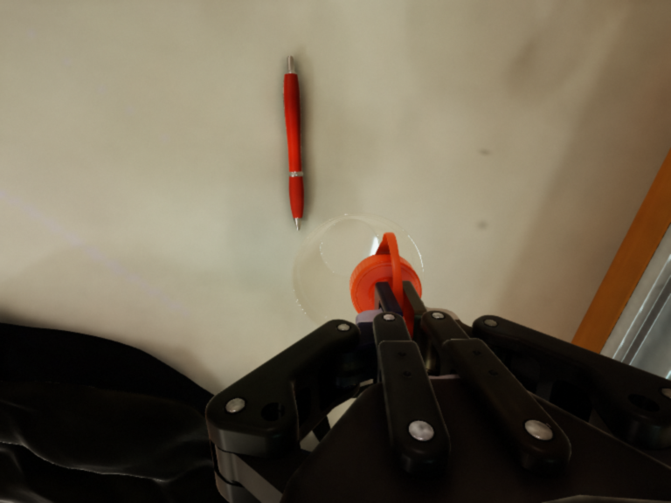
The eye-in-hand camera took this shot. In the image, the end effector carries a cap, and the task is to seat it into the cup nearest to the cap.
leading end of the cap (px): (383, 283)
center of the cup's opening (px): (357, 279)
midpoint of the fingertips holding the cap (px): (391, 297)
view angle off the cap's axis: 24°
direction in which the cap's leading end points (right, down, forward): [-0.01, -0.29, 0.96]
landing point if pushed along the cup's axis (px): (377, 269)

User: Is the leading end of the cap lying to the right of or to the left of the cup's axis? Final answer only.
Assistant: right

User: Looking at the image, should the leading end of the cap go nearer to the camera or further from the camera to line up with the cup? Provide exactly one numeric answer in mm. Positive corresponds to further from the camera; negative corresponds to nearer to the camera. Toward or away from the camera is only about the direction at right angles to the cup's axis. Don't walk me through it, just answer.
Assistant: 2.0
